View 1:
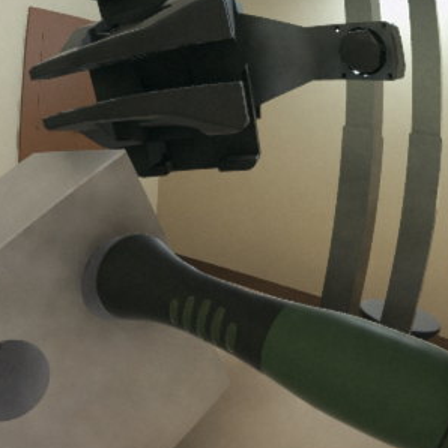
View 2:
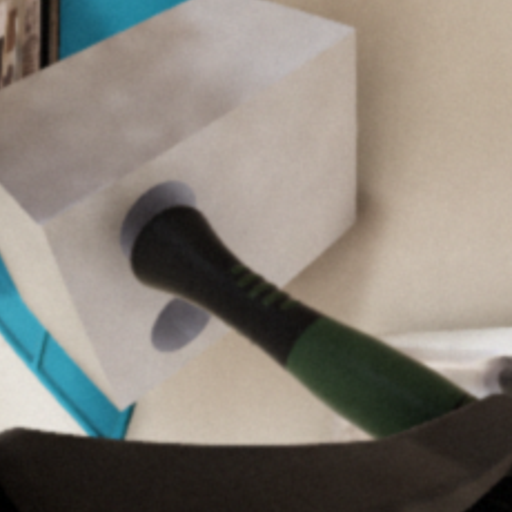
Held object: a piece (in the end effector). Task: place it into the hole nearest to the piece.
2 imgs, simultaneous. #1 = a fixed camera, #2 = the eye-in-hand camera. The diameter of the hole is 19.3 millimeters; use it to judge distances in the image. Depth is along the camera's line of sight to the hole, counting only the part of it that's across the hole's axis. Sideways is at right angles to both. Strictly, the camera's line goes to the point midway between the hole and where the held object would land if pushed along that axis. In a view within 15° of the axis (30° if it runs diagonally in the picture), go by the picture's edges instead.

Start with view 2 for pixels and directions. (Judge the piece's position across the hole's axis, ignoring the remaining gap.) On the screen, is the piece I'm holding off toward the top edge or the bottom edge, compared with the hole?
bottom
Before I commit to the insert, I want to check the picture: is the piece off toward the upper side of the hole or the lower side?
It's off toward the lower side in the picture.
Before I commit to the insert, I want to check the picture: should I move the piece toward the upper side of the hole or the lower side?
Move it toward the upper side in the picture.
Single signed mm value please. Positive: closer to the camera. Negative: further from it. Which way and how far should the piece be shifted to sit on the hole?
-2
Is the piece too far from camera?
No
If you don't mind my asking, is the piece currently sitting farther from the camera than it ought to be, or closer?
closer
